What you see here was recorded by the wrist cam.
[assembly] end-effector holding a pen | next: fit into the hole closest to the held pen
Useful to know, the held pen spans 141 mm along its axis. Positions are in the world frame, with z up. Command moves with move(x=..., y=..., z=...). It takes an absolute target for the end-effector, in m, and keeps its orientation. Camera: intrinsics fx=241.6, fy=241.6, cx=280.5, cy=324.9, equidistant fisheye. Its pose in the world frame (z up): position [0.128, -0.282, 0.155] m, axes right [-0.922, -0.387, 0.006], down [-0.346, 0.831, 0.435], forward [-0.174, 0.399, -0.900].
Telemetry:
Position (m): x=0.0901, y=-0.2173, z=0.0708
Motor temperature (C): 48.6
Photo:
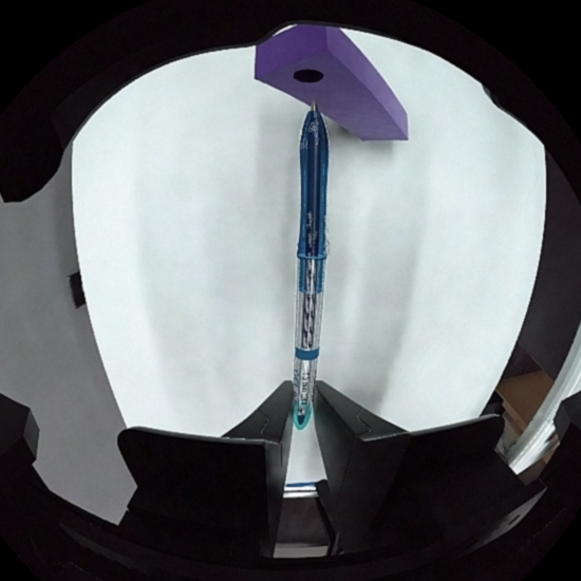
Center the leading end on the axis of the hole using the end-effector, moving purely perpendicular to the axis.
move(x=0.0910, y=-0.2169, z=0.0662)
